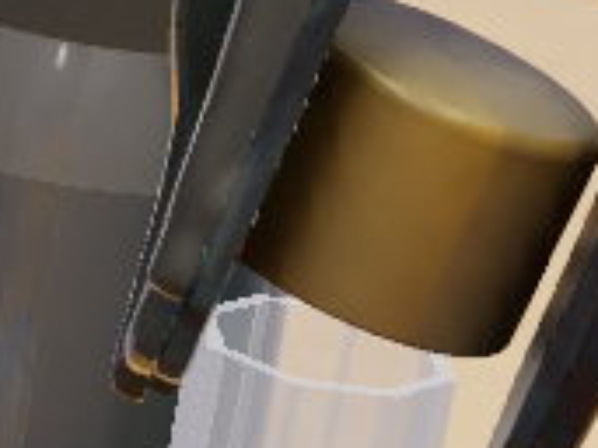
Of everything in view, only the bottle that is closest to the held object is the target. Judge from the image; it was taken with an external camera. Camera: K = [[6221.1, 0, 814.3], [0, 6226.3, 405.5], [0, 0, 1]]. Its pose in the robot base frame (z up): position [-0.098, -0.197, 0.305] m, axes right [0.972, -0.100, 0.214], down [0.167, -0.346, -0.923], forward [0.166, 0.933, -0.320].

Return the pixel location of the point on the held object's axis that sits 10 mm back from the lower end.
(405, 164)
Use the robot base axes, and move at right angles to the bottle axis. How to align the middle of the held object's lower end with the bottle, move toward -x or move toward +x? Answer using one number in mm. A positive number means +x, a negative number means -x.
-1.6
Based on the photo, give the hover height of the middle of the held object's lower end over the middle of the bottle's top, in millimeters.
3.8 mm
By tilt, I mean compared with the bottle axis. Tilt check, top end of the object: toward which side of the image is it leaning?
Right
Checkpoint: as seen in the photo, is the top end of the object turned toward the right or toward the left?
right
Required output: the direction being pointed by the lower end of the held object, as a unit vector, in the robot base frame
[-0.23, 0.00, -0.97]
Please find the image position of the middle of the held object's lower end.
(353, 274)
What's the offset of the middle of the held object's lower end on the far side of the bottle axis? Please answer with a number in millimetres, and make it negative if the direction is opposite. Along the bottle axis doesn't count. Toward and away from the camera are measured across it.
6.9
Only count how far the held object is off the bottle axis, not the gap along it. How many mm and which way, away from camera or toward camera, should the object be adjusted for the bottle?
6.9 mm toward the camera.
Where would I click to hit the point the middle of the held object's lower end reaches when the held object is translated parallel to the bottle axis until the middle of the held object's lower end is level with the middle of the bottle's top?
(344, 319)
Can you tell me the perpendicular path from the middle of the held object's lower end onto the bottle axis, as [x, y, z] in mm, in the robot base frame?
[-1.6, -6.8, 0.0]
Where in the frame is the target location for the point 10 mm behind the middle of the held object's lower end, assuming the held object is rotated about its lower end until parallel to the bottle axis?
(377, 156)
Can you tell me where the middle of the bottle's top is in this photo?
(325, 344)
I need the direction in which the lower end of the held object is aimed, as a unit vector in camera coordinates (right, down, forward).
[-0.43, 0.86, 0.27]
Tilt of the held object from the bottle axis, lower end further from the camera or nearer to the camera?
nearer
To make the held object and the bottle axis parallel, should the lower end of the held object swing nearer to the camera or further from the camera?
further
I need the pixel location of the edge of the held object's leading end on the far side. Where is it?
(361, 226)
